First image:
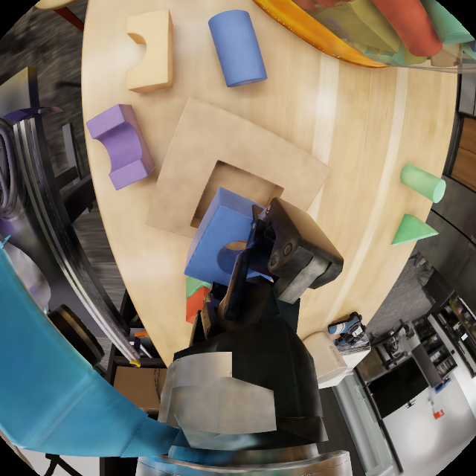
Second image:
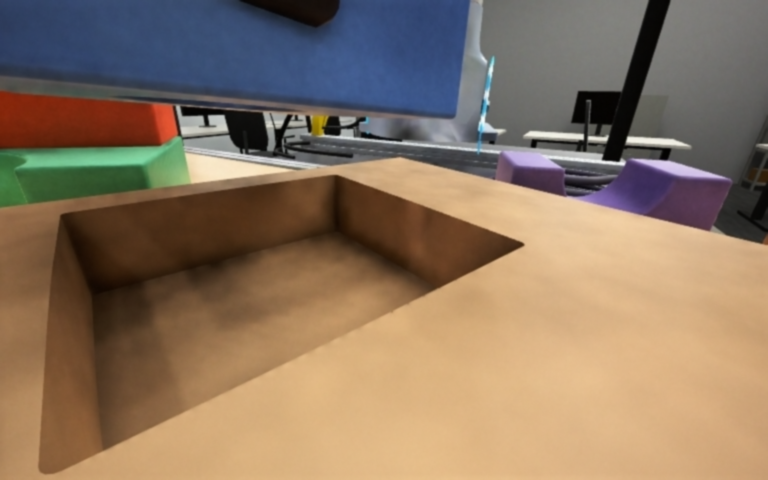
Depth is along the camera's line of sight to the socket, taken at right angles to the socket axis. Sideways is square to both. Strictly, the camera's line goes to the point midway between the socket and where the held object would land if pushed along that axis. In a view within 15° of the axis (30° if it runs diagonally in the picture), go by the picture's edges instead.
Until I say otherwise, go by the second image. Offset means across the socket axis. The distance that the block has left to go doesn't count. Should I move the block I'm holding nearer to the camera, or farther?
I should move it nearer.
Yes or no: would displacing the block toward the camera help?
Yes
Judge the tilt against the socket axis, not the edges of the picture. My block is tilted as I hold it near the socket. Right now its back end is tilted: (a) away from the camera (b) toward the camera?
a
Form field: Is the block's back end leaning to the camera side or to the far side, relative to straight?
The back end leans 5° to the far side.
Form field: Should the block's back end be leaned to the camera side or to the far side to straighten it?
The back end should be leaned 5° to the camera side.
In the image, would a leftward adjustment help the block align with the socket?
No
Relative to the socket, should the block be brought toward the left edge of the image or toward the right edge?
It should be brought toward the right edge.
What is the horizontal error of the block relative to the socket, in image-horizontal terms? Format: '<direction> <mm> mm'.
left 10.2 mm
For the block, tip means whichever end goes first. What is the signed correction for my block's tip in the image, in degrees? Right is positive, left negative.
4°
